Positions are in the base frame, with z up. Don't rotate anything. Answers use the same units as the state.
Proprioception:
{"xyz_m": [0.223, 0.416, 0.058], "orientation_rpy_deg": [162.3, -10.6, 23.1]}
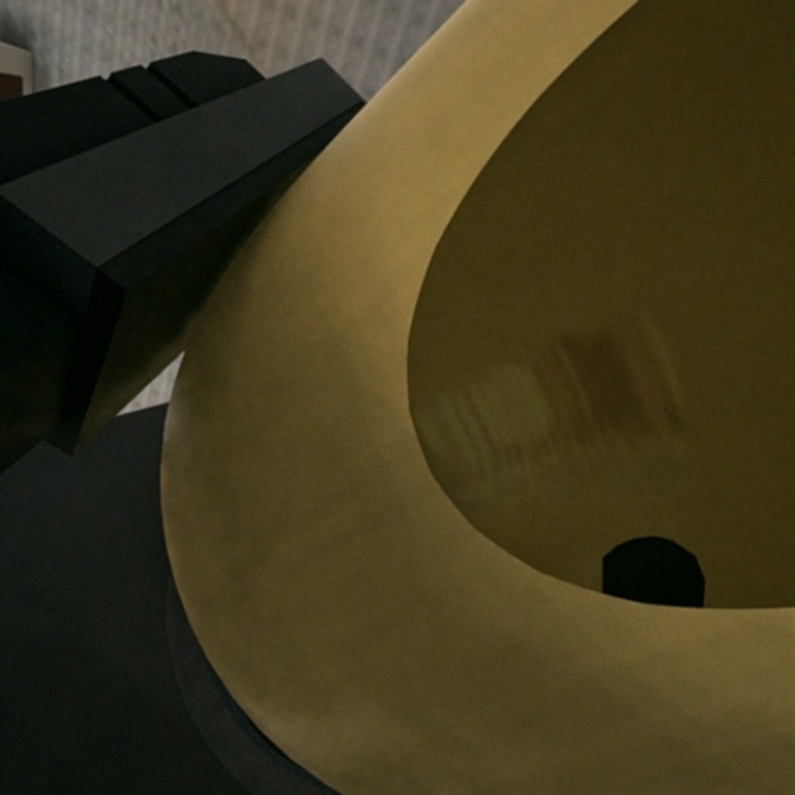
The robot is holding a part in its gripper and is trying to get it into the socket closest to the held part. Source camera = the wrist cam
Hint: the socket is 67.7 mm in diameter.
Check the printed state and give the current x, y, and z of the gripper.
[0.223, 0.416, 0.058]
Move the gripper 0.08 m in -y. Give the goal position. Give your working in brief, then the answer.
Now at [0.223, 0.416, 0.058]
Move by [0.000, -0.080, 0.000]
x: 0.223 + 0.000 = 0.223
y: 0.416 - 0.080 = 0.336
z: 0.058 + 0.000 = 0.058
Answer: [0.223, 0.336, 0.058]
